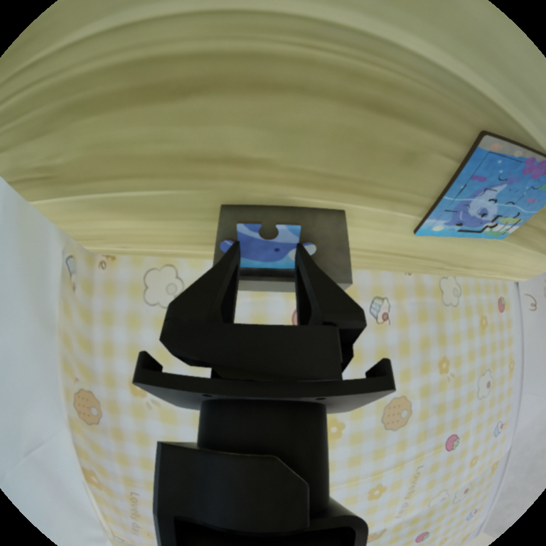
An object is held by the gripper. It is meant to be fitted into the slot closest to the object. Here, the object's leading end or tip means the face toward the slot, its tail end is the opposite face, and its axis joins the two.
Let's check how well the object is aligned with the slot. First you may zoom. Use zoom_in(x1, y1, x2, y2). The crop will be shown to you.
zoom_in(190, 190, 340, 340)
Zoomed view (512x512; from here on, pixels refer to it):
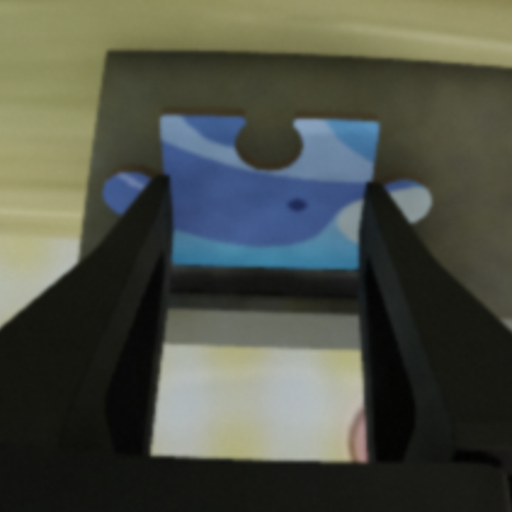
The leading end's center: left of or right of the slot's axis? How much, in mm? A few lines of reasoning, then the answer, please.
Leading end at [265, 262], slot at [280, 282]
Gap along the axis ≈ 7.8 mm
Pushed straight in, it lands at [264, 274]
Its miss has a component of 16.1 px left
Scale that way ≈ 4.49 px/mm
Offset = 16.1 / 4.49 = 3.6 mm
Final answer: Left, 3.6 mm
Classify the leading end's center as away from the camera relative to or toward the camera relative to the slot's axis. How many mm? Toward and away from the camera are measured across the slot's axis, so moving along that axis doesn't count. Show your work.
Leading end at [265, 262], slot at [280, 282]
Gap along the axis ≈ 7.8 mm
Pushed straight in, it lands at [264, 274]
Its miss has a component of 7.1 px away from the camera
Scale that way ≈ 4.25 px/mm
Offset = 7.1 / 4.25 = 1.7 mm
Final answer: Away, 1.7 mm
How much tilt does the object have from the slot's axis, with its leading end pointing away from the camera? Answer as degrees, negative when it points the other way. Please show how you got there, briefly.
If it were straight, the object would be seen about 20° from end-on
It's seen about 43° from end-on
Its tail end leans 43 - 20 = 23° away from the camera, so its leading end points toward the camera
Final answer: -23
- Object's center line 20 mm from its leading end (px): [267, 193]
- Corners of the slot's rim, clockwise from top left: [130, 264], [430, 274], [430, 301], [128, 291]
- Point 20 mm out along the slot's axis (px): [283, 250]
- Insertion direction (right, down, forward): [-0.03, 0.31, 0.95]
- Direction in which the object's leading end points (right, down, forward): [-0.04, 0.67, 0.75]
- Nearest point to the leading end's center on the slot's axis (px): [281, 271]
